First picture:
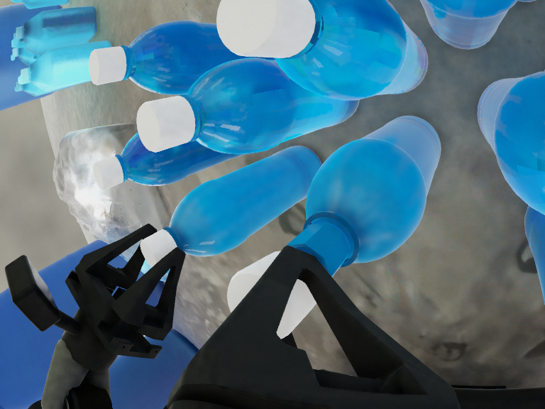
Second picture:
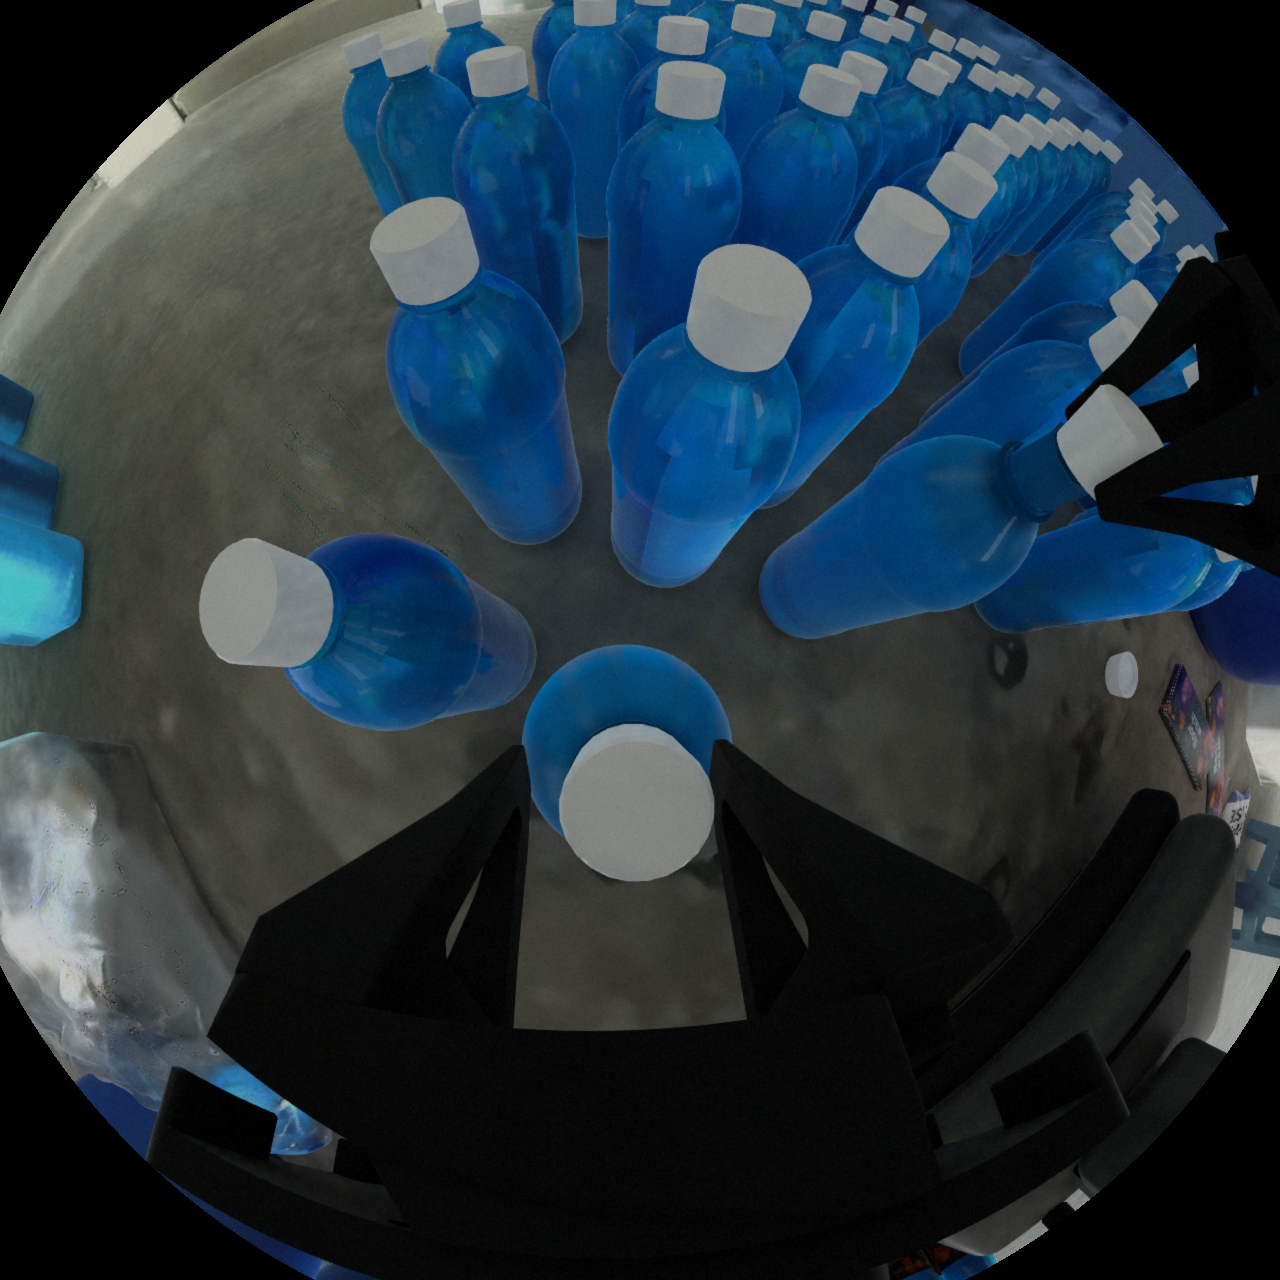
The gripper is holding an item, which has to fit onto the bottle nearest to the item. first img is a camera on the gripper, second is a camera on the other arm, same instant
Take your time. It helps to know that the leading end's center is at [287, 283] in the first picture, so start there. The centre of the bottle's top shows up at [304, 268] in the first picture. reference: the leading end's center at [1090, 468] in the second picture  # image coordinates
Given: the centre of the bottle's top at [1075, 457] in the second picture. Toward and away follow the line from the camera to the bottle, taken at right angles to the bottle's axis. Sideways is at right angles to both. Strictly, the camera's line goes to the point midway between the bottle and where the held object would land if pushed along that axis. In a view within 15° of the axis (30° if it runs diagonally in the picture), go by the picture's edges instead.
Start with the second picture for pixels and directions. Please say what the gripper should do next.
Tilt the item's rear end 14° down in the image and 8° towards the camera, pivoting on its leading end. Shift the item 5 mm up in the image and 5 mm away from the camera. Then push it straight on.
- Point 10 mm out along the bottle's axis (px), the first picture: [291, 281]
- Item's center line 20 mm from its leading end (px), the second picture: [1130, 430]
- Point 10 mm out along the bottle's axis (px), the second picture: [1096, 446]
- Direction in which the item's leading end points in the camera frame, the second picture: [-0.07, 0.34, 0.94]
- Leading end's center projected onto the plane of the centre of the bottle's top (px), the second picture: [1075, 475]
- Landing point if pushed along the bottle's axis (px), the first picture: [296, 275]
